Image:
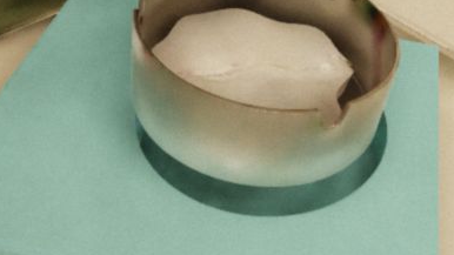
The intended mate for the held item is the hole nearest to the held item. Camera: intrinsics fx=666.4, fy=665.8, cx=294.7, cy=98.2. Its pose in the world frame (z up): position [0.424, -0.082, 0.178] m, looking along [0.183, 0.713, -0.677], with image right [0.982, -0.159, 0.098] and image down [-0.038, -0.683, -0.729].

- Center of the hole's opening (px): [263, 115]
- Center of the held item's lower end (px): [256, 98]
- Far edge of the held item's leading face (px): [262, 30]
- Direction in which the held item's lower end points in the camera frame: [-0.18, 0.76, 0.63]
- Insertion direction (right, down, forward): [-0.10, 0.73, 0.68]
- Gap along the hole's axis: 5.0 mm
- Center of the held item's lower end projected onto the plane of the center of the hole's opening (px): [255, 109]
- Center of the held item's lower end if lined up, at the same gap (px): [264, 104]
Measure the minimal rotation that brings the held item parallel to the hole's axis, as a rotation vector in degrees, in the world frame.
[2, -5, 0]
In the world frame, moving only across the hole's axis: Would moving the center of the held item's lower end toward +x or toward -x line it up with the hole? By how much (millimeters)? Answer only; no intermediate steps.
+x, 2.3 mm
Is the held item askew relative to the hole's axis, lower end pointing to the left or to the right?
Left
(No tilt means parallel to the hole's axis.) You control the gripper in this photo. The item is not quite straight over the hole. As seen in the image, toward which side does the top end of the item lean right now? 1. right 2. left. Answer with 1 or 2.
1
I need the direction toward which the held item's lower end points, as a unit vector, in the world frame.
[-0.09, -0.04, -1.00]
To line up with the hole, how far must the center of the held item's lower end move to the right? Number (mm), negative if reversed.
2.8
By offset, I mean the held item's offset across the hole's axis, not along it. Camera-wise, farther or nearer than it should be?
Farther
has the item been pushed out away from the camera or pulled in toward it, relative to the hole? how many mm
pushed out away from the camera, 2.6 mm
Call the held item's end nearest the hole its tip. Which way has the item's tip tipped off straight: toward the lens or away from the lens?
Toward the lens, by 3°.
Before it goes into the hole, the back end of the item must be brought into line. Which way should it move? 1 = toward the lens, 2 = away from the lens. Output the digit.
1
